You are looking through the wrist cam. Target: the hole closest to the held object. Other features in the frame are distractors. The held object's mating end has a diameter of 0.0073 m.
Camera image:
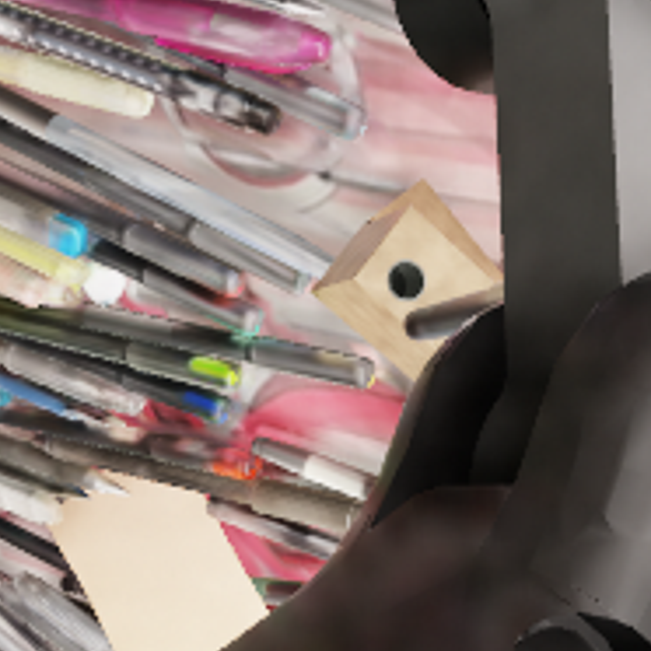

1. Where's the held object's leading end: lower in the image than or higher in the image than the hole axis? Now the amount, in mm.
lower, 10 mm
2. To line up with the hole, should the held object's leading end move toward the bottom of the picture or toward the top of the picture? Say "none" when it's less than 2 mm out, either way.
up
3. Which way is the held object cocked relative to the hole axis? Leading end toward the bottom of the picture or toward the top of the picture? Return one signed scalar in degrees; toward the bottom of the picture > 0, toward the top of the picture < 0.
+1
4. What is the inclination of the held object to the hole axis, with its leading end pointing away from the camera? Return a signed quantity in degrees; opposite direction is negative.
-21
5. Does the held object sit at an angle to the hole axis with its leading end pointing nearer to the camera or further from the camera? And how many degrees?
nearer, 21°
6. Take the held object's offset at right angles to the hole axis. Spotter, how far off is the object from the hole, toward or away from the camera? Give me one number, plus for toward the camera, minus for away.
+5 mm
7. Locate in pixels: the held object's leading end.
[412, 326]
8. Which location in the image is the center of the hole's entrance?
[406, 280]
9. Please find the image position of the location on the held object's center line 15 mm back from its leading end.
[463, 315]
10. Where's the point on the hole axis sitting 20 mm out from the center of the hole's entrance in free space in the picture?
[443, 270]
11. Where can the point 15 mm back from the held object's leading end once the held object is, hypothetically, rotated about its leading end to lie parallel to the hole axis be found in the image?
[441, 322]
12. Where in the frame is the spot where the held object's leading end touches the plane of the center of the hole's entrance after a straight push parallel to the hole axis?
[393, 329]
